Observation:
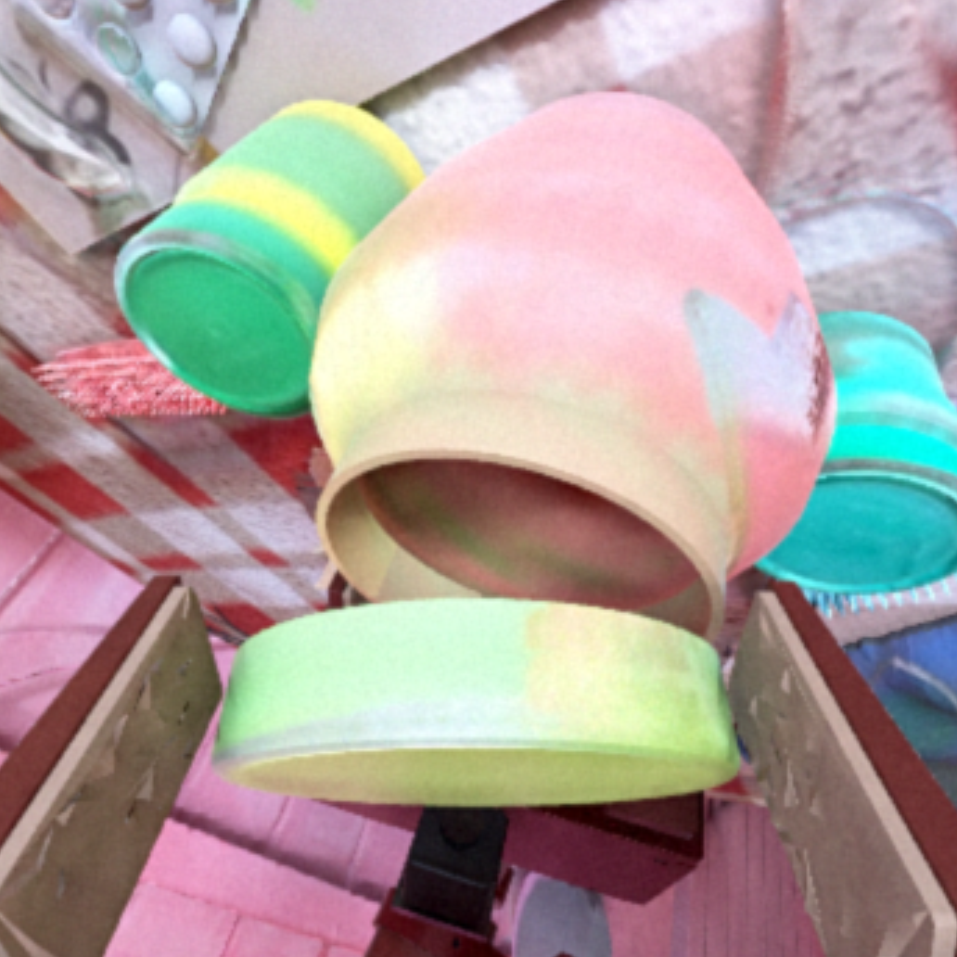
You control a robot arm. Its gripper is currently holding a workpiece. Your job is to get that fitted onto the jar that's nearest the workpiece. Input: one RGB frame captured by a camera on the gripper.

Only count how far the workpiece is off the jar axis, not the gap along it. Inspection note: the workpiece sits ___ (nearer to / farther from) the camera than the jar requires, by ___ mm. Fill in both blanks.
Farther from, 5.7 mm
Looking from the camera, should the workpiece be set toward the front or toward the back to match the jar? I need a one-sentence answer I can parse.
It should be set toward the front.
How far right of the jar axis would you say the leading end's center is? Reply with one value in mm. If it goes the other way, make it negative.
-0.4
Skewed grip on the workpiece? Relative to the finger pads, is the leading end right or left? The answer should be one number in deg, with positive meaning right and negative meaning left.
0
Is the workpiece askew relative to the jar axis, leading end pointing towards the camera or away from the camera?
Towards
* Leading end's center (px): x=478, y=682
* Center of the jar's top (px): x=506, y=586
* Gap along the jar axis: 16.9 mm
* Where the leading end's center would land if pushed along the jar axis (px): x=501, y=599
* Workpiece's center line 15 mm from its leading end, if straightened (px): x=453, y=771
